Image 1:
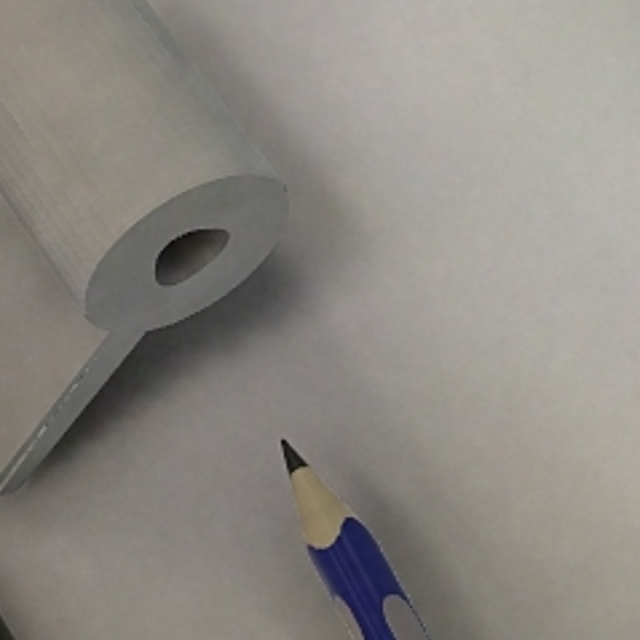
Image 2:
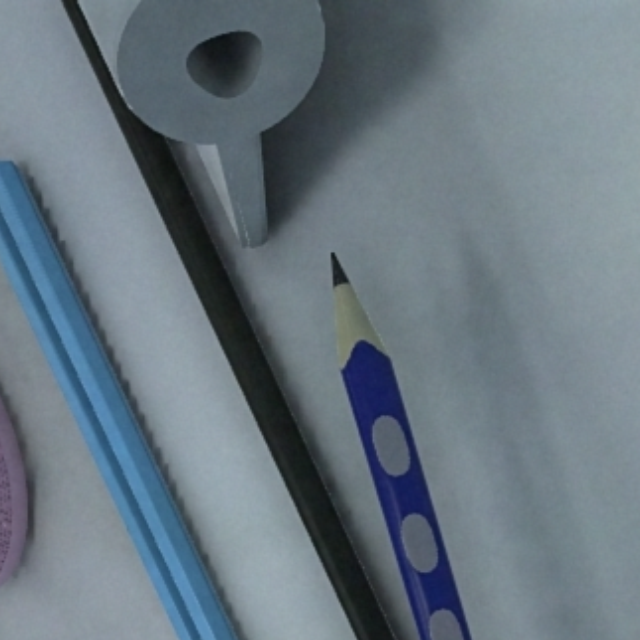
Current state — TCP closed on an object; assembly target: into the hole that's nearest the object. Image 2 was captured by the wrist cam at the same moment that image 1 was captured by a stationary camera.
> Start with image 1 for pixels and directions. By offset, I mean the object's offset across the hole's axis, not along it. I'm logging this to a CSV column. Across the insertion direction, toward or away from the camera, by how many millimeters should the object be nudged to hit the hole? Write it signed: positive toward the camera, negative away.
7.9
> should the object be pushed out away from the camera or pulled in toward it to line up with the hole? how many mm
pulled in toward the camera, 7.9 mm
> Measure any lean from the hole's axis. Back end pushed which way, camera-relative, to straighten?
Away from the camera.
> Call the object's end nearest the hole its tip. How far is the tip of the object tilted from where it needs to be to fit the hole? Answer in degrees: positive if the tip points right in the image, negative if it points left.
+6°
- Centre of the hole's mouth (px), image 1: (189,255)
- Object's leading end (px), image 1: (282,439)
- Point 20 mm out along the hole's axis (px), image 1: (284,388)
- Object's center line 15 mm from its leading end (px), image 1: (340,547)
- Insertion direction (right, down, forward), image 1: [-0.59, -0.73, 0.35]
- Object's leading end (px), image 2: (332,253)
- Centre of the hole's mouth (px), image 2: (227,65)
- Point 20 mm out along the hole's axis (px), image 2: (296,221)
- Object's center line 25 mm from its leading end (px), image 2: (384,430)
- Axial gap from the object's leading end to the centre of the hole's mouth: 21.4 mm
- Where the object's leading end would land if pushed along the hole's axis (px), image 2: (265,102)
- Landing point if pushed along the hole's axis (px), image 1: (182,299)
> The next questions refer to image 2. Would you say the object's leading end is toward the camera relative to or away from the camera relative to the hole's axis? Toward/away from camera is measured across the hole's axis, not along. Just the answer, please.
Away
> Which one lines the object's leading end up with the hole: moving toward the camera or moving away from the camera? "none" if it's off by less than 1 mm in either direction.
Toward
